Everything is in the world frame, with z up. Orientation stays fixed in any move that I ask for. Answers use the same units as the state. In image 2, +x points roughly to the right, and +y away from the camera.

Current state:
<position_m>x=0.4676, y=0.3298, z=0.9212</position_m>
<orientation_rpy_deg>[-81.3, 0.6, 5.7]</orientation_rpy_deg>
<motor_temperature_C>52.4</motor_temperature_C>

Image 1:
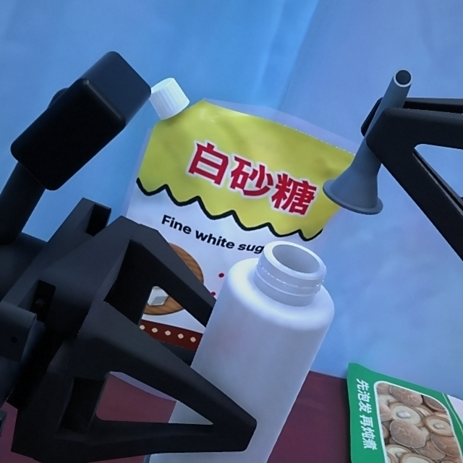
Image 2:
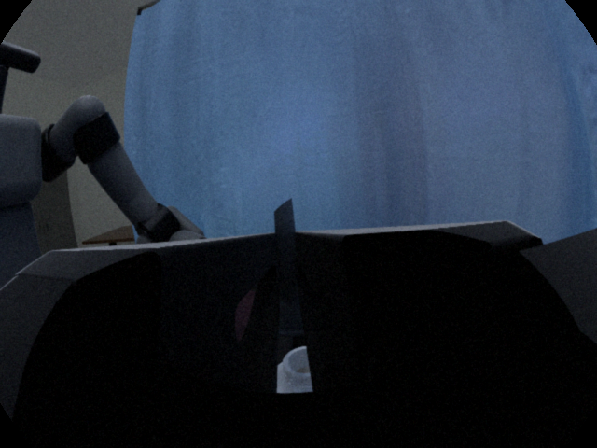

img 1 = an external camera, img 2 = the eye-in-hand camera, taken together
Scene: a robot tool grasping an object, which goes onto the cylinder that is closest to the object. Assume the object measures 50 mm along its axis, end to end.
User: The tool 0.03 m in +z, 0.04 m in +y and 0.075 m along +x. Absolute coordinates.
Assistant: x=0.5426, y=0.3698, z=0.9512
